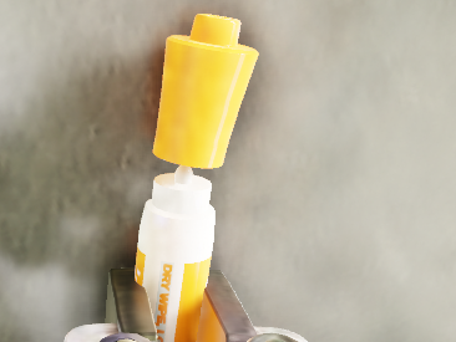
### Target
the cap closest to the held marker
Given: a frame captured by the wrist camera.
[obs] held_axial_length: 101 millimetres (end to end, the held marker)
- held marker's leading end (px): (185, 164)
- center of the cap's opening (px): (187, 157)
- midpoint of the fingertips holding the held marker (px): (160, 302)
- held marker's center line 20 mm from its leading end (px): (174, 248)
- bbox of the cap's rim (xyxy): [156, 148, 219, 167]
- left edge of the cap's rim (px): (156, 151)
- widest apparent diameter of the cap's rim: 64 px
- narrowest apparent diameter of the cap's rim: 15 px
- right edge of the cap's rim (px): (219, 163)
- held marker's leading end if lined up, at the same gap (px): (186, 164)
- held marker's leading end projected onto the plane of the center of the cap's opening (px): (186, 157)
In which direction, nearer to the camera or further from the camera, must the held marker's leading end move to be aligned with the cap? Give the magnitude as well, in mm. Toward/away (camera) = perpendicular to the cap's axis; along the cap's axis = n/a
0.4 mm further
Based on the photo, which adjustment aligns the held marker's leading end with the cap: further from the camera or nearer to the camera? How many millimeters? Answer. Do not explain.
0.4 mm further
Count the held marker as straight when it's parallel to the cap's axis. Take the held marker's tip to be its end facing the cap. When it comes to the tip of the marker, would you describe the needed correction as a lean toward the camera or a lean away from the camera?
Away
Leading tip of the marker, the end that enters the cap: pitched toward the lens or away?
Toward the lens
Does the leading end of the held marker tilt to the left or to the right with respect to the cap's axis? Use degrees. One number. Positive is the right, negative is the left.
-5
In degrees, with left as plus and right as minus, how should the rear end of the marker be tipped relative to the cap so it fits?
+5°
